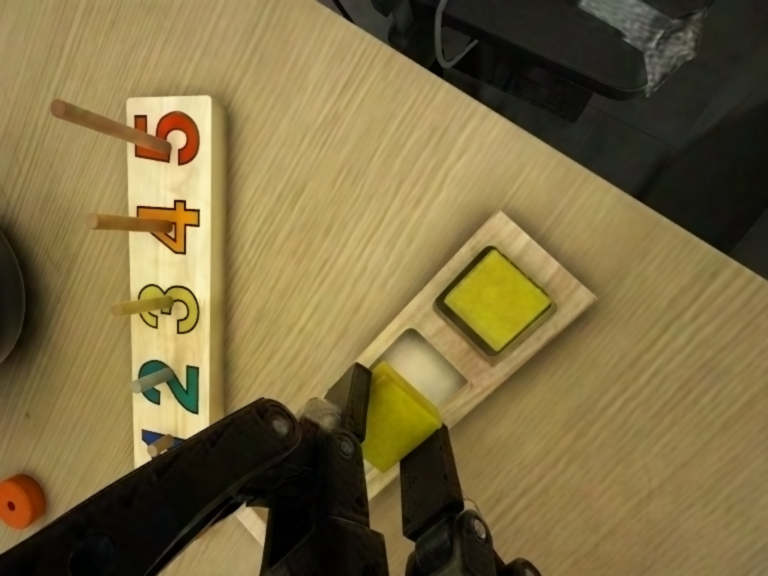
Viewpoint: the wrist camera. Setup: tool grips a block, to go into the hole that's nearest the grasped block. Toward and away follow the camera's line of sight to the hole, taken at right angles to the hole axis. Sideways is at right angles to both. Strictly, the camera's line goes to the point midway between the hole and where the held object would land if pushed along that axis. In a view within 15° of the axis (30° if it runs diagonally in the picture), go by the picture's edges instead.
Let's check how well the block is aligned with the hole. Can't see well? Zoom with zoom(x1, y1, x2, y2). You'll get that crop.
zoom(280, 270, 500, 490)
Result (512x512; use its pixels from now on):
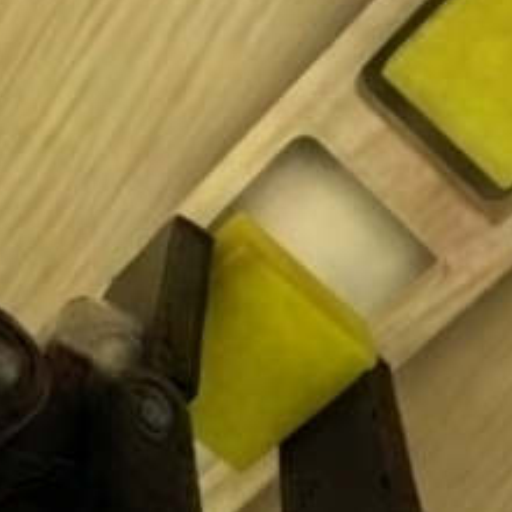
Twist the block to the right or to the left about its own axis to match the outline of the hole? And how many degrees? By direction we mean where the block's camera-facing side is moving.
4.1° left
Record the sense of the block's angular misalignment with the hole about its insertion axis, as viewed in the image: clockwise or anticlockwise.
clockwise
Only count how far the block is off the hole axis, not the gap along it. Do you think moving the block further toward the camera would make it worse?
No
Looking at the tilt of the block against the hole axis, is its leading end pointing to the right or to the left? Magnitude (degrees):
19.5° left
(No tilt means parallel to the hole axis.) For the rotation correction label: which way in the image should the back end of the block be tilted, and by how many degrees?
Left, 19.5°
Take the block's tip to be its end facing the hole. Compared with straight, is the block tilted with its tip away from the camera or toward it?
It's tilted with its tip toward the camera.
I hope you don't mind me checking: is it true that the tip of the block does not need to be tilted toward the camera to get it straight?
Yes
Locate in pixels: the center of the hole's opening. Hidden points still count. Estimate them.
(310, 262)
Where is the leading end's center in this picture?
(239, 323)
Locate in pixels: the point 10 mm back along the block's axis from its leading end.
(241, 363)
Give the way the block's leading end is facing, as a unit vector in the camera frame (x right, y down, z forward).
[-0.04, -0.31, 0.95]
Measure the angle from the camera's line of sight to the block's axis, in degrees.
36.6
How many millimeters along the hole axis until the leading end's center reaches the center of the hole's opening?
28.7 mm
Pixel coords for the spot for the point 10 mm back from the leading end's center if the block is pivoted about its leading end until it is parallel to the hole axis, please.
(223, 351)
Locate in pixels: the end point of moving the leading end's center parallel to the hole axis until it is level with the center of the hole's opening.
(274, 261)
